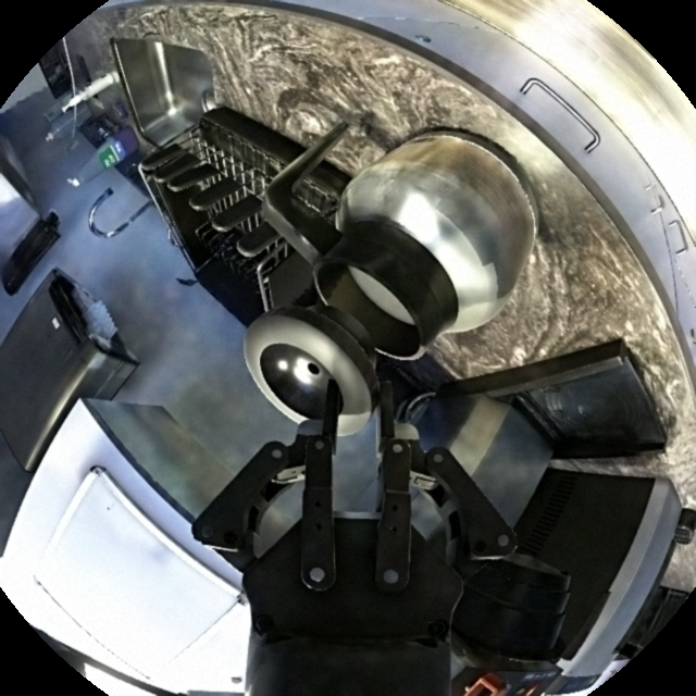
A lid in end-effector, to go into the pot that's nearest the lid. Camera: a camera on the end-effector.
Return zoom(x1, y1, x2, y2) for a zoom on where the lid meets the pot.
zoom(290, 230, 490, 430)
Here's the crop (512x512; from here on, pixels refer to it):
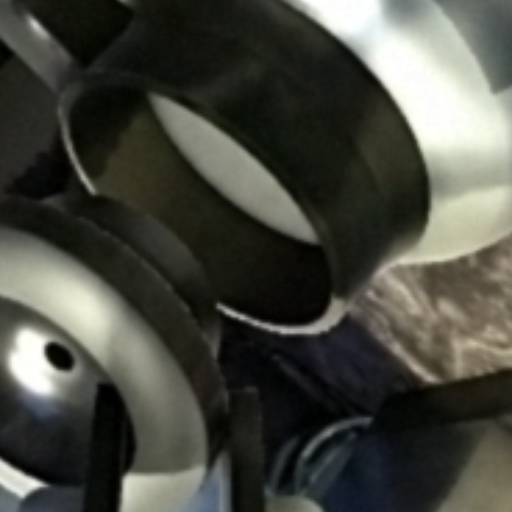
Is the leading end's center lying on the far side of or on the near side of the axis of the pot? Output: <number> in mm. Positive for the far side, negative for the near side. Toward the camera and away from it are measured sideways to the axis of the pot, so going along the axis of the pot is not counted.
+1
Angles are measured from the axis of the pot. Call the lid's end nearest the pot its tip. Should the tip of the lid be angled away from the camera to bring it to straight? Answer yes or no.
no
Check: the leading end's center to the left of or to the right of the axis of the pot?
left
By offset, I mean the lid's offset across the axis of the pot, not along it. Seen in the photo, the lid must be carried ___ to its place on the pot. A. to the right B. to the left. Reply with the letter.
A
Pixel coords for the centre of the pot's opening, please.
[192, 215]
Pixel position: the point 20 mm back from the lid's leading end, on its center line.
[70, 343]
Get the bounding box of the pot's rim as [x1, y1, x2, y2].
[68, 86, 333, 327]
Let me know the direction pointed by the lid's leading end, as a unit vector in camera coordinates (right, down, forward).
[0.45, -0.55, 0.71]
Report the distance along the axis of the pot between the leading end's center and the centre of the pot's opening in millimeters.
34 mm
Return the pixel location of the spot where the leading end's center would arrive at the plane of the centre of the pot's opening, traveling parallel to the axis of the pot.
[186, 212]
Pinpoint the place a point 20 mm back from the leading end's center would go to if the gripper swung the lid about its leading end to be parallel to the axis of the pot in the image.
[61, 355]
